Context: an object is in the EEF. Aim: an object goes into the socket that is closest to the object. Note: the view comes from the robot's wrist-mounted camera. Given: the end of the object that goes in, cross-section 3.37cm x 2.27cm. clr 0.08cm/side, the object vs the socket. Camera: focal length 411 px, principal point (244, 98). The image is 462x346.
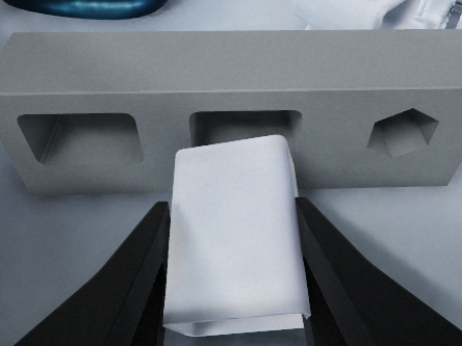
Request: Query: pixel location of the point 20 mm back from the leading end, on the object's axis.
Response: (239, 221)

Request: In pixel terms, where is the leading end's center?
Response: (236, 158)

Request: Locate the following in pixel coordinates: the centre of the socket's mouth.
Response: (245, 137)

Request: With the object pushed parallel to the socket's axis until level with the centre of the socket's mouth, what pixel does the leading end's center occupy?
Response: (236, 138)

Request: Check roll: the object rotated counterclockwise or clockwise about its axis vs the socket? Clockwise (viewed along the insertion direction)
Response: Counterclockwise

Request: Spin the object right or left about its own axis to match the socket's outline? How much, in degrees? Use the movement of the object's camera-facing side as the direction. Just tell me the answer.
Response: 14.3° right

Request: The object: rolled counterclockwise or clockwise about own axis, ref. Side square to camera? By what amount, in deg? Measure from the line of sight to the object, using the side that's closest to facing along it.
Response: 12.8° counterclockwise

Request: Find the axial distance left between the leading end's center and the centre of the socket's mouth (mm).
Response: 8

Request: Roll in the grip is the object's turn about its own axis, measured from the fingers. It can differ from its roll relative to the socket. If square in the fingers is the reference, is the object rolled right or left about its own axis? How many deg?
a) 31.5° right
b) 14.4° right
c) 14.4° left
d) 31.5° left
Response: c

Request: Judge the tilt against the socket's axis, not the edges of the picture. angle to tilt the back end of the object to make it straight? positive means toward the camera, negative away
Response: +10.6°

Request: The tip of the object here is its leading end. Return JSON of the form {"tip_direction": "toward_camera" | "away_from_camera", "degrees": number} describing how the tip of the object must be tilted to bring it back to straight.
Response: {"tip_direction": "away_from_camera", "degrees": 10.6}

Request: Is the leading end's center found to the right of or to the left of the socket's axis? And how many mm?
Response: 3 mm left

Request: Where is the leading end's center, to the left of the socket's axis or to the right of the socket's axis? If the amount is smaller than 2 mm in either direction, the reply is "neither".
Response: Left

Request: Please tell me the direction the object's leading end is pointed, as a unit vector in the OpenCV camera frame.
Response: [-0.04, -0.80, 0.60]

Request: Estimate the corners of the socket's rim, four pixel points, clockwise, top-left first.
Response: (187, 111), (303, 109), (295, 160), (193, 162)

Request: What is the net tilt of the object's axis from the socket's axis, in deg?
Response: 10.6
